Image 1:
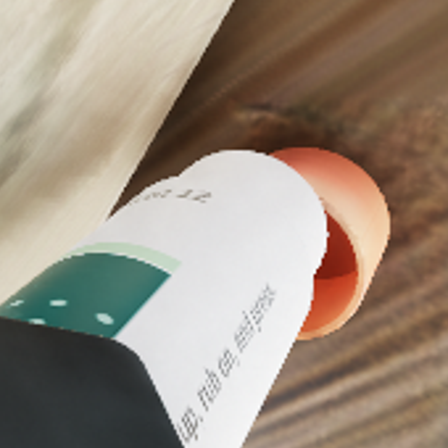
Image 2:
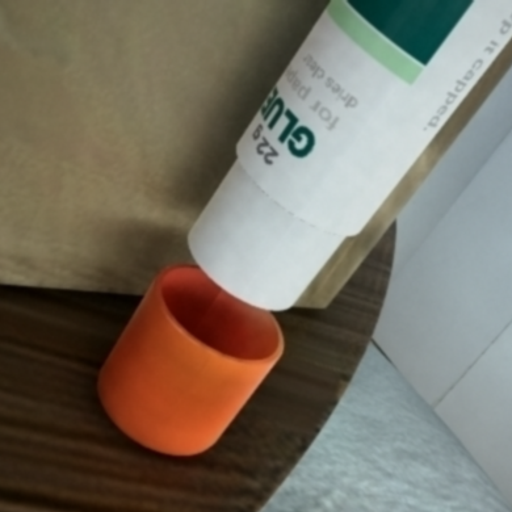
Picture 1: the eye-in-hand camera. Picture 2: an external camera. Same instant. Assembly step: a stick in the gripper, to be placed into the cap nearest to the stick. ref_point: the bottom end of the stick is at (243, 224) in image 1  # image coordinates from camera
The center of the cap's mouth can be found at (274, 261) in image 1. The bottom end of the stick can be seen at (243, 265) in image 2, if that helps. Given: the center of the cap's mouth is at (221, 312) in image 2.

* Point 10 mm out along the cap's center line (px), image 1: (256, 284)
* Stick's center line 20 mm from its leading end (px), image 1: (205, 270)
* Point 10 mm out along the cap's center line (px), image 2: (249, 270)
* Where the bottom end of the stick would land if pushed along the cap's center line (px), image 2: (227, 289)
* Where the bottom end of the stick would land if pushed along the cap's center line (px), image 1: (254, 212)

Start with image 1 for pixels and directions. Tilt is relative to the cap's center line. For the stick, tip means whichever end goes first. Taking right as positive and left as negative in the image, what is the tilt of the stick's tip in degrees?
-1.6°

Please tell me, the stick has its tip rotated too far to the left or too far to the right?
Too far to the left.

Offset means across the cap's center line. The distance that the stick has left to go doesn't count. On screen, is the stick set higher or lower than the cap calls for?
higher

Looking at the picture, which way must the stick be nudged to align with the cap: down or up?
Down
